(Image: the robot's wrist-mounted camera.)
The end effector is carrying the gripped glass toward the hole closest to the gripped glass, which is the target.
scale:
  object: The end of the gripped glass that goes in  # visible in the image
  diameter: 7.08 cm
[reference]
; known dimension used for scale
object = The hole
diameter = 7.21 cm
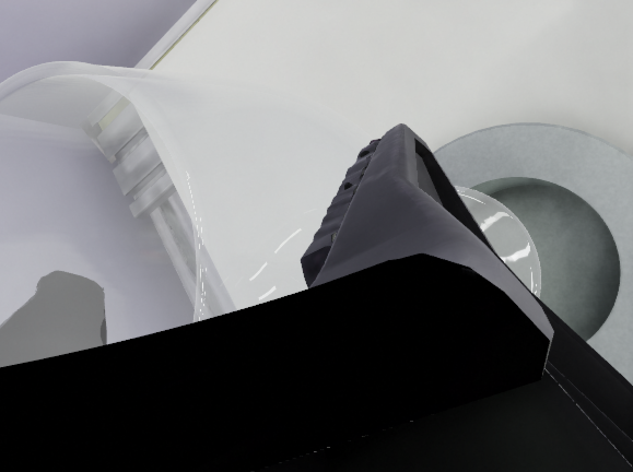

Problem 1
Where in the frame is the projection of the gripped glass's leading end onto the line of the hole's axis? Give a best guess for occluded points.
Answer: [502, 270]
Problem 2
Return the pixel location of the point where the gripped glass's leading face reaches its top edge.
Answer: [440, 186]
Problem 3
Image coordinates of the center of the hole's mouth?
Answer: [511, 269]
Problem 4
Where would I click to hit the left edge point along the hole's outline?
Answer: [419, 268]
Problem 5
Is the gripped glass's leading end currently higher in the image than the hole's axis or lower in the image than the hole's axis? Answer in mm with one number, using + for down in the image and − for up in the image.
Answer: 3
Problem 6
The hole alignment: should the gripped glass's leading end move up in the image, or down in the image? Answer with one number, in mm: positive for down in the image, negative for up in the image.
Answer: -3
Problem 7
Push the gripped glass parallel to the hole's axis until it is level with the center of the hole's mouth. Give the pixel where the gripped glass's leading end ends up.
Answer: [453, 275]
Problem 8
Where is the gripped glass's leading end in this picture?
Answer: [441, 276]
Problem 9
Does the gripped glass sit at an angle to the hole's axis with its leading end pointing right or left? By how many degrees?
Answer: Left, 0.5 deg
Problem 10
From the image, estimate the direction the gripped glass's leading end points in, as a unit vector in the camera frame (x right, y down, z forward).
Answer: [0.58, 0.04, 0.81]
